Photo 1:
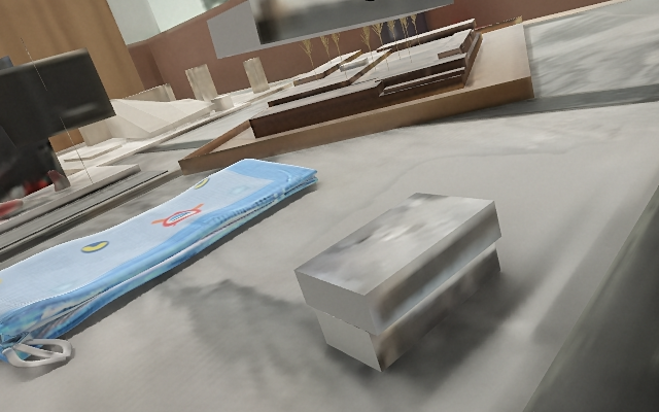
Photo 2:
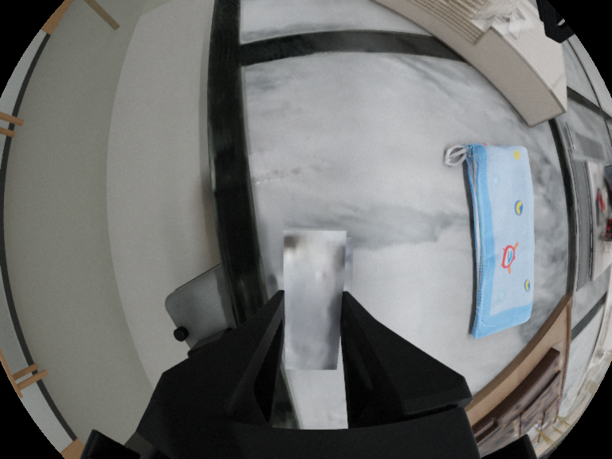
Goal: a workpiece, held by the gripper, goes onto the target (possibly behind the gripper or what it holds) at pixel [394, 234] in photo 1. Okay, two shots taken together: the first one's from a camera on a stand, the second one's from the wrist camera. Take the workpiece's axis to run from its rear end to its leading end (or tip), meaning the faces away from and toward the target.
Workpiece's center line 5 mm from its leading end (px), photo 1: (338, 14)
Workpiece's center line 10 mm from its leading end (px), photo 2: (313, 308)
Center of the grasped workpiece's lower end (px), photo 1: (341, 29)
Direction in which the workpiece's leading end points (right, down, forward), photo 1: [0.23, 0.93, 0.29]
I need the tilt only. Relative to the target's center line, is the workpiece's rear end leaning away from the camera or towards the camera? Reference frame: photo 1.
Away
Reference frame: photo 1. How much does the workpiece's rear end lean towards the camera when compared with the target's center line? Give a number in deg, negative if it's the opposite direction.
-3
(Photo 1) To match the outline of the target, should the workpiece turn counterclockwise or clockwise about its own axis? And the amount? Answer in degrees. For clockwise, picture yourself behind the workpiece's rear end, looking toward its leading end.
Counterclockwise, 1°
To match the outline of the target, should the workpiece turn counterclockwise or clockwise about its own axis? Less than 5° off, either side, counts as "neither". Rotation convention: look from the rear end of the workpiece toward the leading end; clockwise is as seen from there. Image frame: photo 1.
neither
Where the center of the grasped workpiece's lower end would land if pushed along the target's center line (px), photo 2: (312, 270)
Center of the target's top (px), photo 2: (328, 280)
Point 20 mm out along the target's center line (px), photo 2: (329, 286)
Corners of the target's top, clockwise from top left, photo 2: (302, 238), (353, 237), (351, 318), (303, 319)
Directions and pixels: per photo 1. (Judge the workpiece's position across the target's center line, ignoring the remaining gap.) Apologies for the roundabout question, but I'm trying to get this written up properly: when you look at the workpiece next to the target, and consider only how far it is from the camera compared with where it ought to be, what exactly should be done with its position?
Move it farther from the camera
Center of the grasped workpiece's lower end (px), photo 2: (313, 300)
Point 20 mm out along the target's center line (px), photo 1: (382, 191)
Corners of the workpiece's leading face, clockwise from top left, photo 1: (217, 59), (260, 45), (454, 3), (397, 19)
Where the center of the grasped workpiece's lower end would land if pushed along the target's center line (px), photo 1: (404, 251)
